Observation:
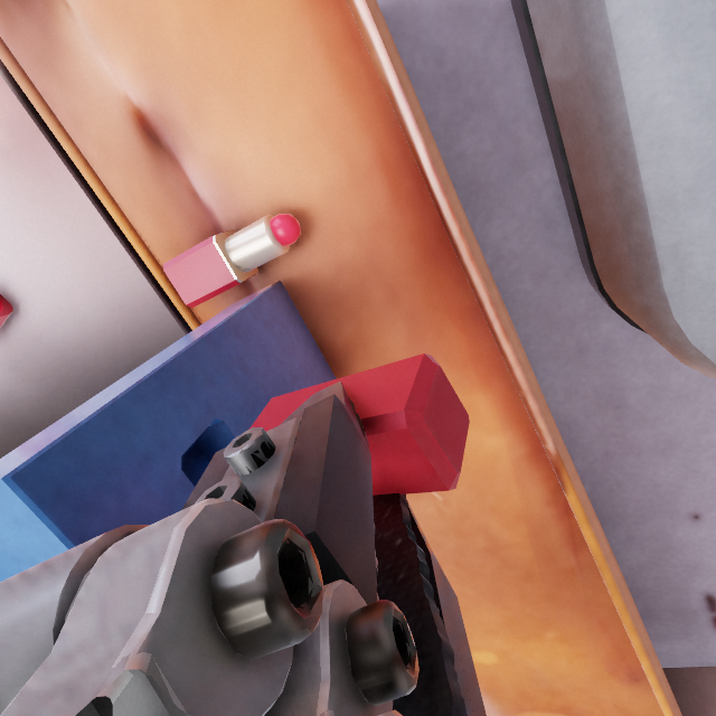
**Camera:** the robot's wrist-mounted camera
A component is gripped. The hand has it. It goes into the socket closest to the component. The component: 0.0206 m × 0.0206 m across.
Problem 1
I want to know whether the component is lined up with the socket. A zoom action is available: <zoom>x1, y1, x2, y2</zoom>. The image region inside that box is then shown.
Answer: <zoom>140, 250, 540, 650</zoom>
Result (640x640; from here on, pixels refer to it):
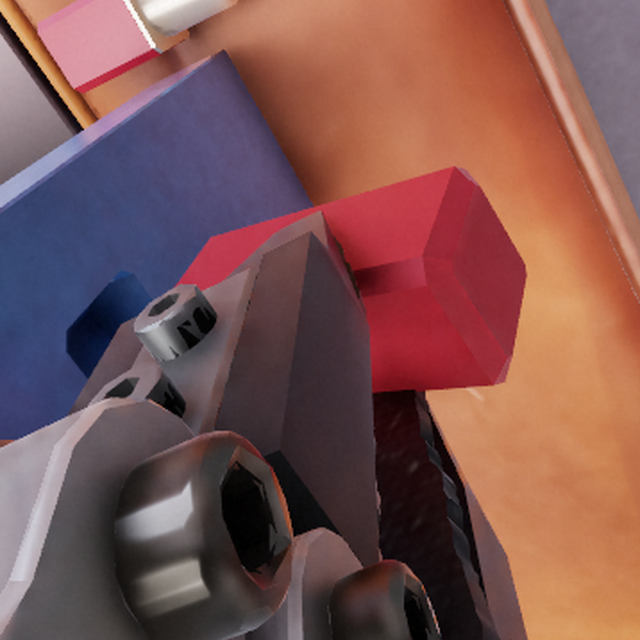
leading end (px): (225, 318)
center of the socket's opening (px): (130, 347)
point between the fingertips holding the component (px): (337, 277)
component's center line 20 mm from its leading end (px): (322, 300)
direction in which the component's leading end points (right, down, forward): [-0.79, 0.25, 0.56]
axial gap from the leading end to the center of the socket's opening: 20 mm
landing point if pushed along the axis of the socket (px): (128, 350)
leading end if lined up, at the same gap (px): (226, 316)
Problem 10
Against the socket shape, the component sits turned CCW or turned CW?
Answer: CCW
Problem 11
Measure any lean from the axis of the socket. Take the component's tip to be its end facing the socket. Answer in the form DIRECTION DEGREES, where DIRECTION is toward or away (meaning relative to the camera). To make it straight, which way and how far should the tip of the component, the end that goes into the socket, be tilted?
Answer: toward 12
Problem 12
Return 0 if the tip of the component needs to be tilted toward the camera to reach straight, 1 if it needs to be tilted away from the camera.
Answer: 0
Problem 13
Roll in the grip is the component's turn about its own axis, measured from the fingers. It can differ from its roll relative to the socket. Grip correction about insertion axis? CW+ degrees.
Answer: +7°
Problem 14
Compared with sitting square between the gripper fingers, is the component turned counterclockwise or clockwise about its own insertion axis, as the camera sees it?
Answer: Counterclockwise
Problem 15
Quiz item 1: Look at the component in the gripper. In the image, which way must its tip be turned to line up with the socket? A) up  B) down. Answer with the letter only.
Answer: B
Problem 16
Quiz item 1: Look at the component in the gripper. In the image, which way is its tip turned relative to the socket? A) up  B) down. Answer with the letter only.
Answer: A
